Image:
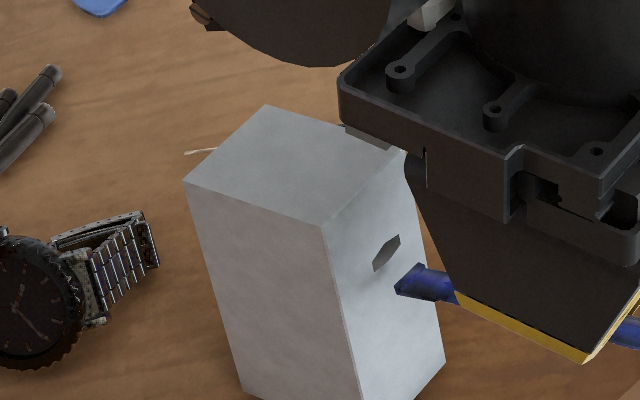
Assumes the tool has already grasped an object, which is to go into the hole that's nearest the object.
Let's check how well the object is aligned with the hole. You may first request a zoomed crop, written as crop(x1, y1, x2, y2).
crop(340, 190, 480, 330)
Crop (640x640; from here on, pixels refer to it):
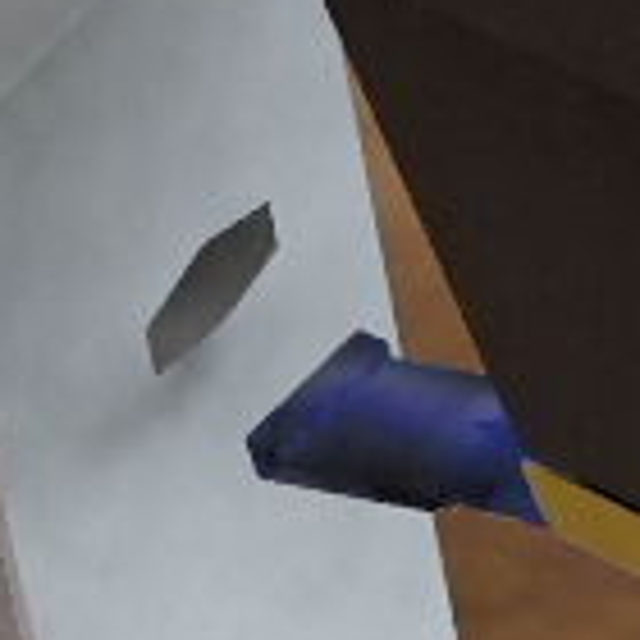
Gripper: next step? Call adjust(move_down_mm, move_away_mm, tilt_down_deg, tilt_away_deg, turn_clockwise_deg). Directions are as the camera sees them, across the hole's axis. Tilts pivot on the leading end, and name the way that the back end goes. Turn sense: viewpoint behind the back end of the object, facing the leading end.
adjust(-4.7, 0.7, 5, 7, 0)
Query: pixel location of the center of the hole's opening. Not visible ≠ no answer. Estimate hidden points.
[211, 284]
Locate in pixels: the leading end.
[305, 403]
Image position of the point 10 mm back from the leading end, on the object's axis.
[441, 433]
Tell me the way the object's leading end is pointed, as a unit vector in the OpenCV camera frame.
[-0.74, -0.14, 0.66]
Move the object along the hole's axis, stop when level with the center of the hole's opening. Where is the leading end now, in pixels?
[179, 359]
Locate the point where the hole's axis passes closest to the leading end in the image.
[338, 327]
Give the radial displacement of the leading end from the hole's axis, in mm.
5
